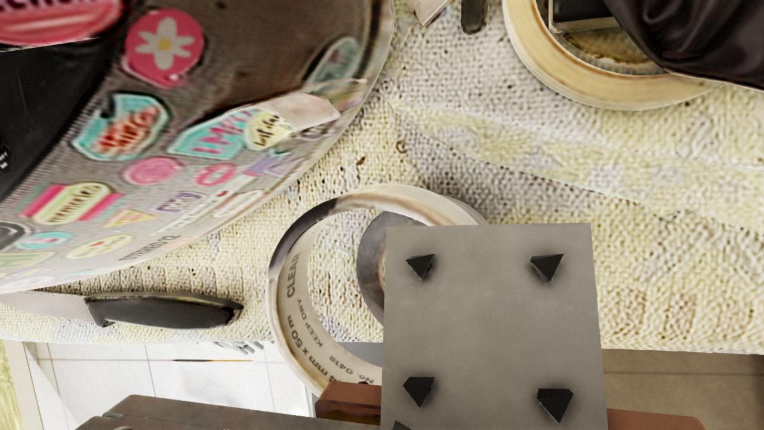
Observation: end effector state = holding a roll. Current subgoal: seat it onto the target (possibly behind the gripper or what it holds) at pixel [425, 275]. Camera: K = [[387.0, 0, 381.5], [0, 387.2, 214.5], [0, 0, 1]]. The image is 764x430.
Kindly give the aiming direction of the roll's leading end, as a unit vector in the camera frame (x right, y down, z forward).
[0.27, -0.18, 0.95]

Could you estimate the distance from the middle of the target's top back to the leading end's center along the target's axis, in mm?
12.0

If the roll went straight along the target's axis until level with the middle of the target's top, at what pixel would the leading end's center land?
x=398, y=277

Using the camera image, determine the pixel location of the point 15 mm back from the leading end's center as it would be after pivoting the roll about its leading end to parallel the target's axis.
x=382, y=296

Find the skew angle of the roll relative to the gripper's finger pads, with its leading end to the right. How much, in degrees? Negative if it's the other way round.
0

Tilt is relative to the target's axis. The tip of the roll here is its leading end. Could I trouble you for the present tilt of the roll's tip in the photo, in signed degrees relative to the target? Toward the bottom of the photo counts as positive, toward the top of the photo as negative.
-3°

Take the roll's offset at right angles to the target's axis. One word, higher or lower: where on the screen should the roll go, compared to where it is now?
higher

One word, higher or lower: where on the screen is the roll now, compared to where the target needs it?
lower

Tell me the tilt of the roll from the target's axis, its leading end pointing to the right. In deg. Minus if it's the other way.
-1
